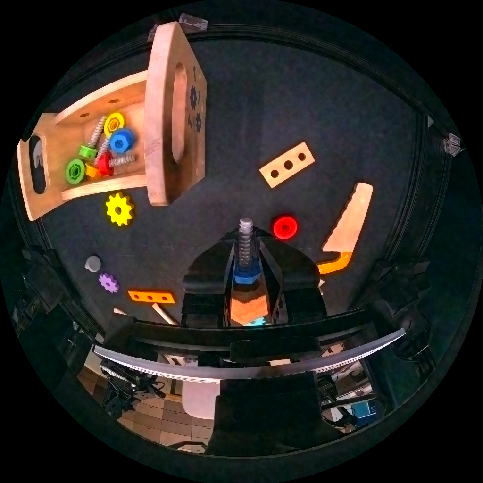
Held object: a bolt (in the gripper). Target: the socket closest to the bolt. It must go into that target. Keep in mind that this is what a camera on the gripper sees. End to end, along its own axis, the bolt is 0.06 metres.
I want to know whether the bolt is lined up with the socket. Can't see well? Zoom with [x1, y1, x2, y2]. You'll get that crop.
[190, 190, 310, 310]
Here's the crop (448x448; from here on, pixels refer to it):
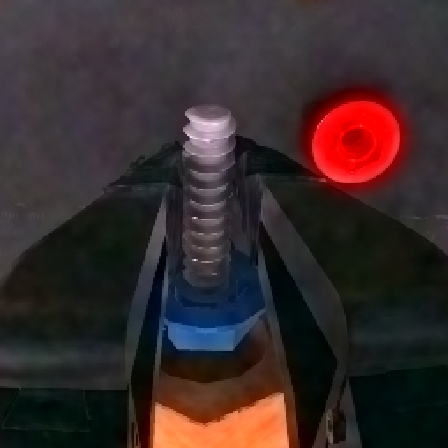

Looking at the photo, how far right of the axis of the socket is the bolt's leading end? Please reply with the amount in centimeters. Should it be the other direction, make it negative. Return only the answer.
0.00

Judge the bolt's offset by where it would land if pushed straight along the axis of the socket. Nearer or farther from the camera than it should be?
nearer

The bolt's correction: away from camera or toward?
Away from the camera.

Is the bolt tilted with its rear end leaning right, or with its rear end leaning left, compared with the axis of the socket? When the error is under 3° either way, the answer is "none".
none

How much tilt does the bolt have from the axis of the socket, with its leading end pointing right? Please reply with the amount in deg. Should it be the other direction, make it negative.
-0.5
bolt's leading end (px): (205, 320)
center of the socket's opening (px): (205, 336)
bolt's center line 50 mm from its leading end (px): (209, 153)
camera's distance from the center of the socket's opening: 17.8 cm
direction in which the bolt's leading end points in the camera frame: [-0.01, 0.86, 0.51]
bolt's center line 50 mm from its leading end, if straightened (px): (207, 152)
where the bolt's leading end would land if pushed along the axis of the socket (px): (205, 344)
